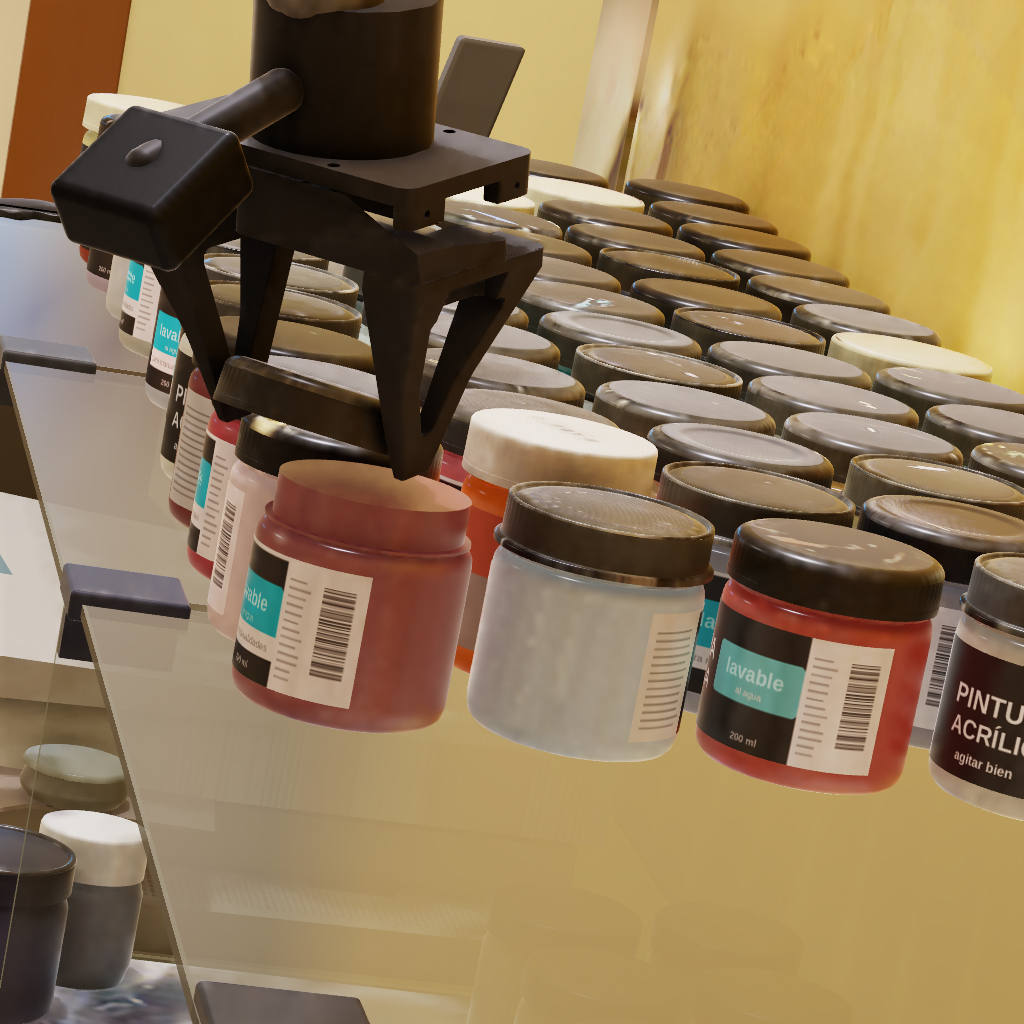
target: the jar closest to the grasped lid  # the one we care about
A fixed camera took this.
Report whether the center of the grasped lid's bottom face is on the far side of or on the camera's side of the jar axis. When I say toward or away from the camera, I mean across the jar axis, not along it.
far side
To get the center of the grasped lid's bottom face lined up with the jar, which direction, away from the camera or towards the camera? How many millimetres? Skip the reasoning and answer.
towards, 4.4 mm
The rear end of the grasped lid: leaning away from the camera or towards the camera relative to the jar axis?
away
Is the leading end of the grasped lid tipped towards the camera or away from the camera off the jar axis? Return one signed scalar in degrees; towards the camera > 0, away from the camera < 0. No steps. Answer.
10
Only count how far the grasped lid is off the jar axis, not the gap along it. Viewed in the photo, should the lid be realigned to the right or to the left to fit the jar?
Right
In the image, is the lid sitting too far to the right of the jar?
No
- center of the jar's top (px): [375, 485]
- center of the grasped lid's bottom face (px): [318, 431]
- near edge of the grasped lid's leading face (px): [319, 434]
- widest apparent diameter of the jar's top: 196 px
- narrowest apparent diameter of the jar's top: 39 px
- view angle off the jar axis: 78°
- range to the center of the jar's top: 122.8 cm
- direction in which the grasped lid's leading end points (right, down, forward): [-0.30, 0.95, 0.03]
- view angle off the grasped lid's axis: 89°
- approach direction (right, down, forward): [-0.18, 0.96, 0.20]
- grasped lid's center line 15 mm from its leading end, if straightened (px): [326, 385]
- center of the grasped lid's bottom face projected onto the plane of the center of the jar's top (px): [311, 470]
